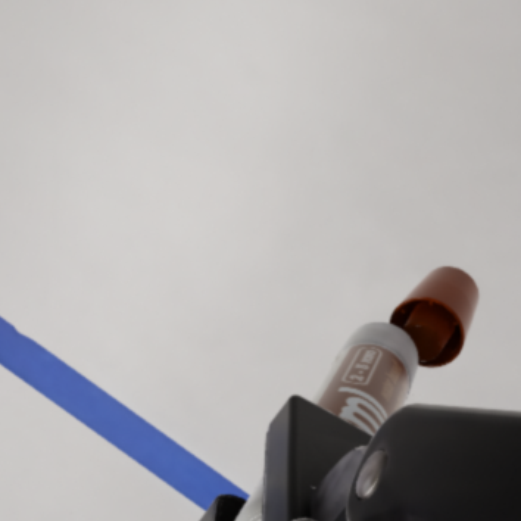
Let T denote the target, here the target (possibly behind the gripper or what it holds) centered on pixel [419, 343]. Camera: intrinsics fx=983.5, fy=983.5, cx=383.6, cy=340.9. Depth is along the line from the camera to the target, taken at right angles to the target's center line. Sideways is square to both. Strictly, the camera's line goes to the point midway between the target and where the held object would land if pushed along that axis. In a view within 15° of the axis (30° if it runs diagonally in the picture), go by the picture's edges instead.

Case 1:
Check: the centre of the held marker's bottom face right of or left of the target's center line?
Left
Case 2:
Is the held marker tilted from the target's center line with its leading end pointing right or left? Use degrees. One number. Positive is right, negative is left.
-3
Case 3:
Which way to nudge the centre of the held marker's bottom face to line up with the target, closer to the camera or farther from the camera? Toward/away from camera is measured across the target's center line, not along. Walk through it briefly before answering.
Leading end at (380, 358), target at (419, 343)
Gap along the axis ≈ 3.7 mm
Pushed straight on, it lands at (385, 351)
Its miss has a component of 25.1 px farther from the camera
Scale that way ≈ 3.7 px/mm
Offset = 25.1 / 3.7 = 6.8 mm
=> Closer
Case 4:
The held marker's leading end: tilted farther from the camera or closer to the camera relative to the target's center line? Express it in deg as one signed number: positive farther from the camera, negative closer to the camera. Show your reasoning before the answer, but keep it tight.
If it were straight, the held marker would be seen about 34° from end-on
It's seen about 19° from end-on
Its back end leans 34 - 19 = 15° closer to the camera, so its leading end points farther from the camera
=> 15
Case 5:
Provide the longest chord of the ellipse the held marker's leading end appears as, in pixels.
77 px
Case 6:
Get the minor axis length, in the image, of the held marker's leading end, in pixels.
72 px
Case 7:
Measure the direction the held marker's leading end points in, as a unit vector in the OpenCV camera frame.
[0.14, -0.28, 0.95]
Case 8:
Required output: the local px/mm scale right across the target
4.4
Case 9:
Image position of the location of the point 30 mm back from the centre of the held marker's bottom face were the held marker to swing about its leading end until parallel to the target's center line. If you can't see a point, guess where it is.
(334, 426)
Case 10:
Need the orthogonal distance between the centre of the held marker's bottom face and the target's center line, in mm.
8.9 mm
